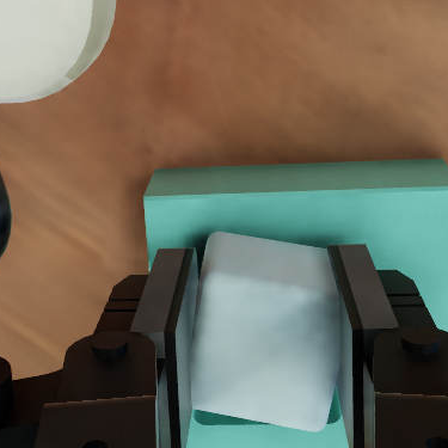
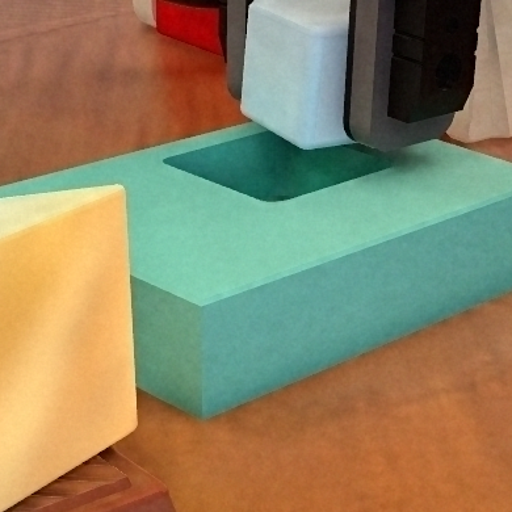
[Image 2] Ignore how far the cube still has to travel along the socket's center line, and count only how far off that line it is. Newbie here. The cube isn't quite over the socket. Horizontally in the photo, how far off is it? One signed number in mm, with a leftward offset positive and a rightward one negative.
-9.5 mm

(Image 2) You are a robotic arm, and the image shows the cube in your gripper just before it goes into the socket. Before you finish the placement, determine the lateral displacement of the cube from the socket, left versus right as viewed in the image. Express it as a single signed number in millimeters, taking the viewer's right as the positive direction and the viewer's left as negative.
+9.5 mm

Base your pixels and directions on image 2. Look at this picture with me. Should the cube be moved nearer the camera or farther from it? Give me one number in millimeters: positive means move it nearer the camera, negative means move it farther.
+9.2 mm
